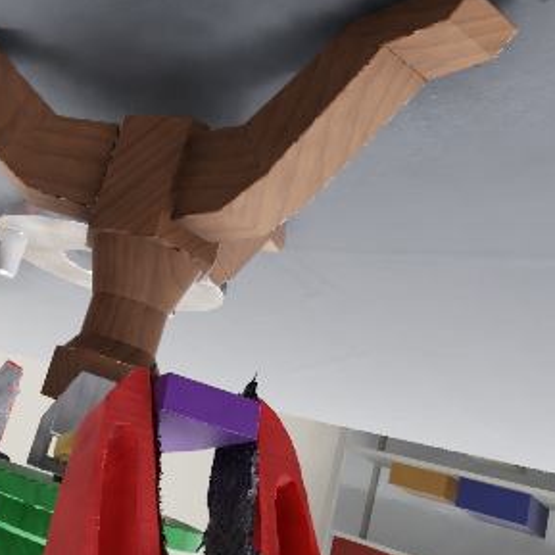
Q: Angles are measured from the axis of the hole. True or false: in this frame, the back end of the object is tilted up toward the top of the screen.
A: True
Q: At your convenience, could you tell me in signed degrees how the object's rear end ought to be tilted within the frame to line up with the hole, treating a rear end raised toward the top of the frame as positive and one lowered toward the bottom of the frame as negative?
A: -4.9°
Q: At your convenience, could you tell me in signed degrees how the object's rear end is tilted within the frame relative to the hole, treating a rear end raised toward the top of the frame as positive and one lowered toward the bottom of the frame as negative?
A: +4.9°
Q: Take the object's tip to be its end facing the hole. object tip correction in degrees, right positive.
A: 17.8
